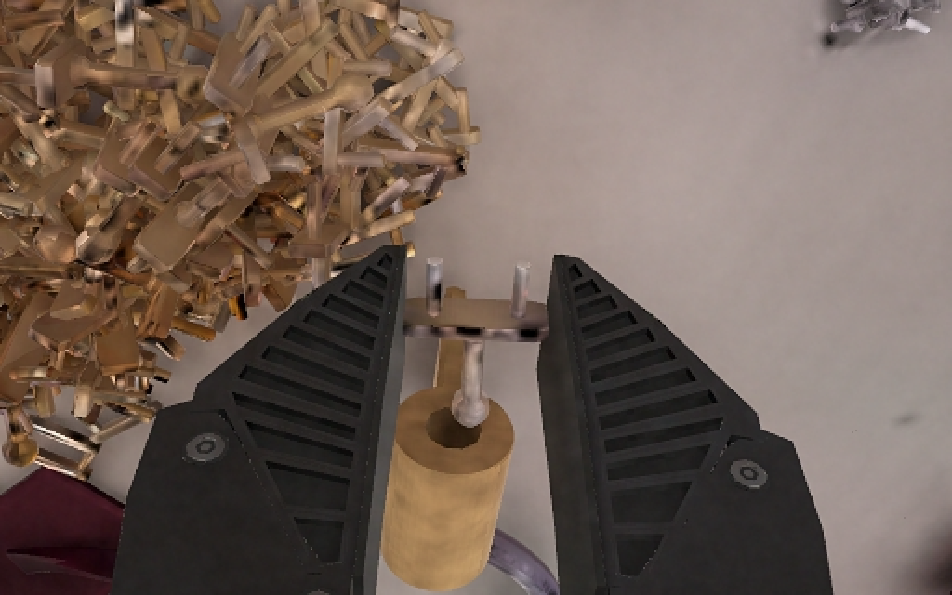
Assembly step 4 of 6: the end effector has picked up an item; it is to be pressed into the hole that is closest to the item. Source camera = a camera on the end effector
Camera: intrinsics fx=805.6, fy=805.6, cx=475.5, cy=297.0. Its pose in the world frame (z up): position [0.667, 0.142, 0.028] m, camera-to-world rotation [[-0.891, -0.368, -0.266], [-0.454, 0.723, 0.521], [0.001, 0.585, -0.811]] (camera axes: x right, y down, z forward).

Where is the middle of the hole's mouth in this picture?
[453, 427]
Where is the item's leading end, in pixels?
[469, 419]
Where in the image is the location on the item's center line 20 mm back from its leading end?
[473, 347]
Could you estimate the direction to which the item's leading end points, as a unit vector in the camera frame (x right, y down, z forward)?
[-0.04, 0.77, 0.64]
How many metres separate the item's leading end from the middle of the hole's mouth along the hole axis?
0.0023 m
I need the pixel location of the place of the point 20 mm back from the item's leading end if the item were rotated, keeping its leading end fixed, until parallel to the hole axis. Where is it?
[482, 343]
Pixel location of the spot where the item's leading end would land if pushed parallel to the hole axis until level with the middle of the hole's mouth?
[468, 427]
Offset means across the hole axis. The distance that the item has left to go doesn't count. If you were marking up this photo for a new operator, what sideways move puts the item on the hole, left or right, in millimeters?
Left, 3.0 mm
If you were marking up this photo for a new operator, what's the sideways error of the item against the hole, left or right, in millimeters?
Right, 3.0 mm
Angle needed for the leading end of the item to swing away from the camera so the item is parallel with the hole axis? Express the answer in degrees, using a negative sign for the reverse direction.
-4.5
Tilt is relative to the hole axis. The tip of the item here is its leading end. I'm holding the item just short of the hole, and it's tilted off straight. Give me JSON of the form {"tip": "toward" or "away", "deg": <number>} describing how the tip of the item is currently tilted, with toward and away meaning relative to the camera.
{"tip": "away", "deg": 4.5}
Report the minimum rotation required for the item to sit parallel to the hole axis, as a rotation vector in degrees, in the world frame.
[4, 1, -5]
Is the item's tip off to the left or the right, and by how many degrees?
The right, 4.4°
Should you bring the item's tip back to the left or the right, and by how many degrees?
The left, 4.4°
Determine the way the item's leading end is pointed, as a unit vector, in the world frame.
[-0.41, 0.91, -0.07]
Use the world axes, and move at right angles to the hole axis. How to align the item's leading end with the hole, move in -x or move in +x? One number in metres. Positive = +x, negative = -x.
0.0029
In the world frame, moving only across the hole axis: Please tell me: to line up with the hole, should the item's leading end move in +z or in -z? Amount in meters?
0.0003 m +z
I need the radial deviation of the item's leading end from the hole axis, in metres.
0.0031
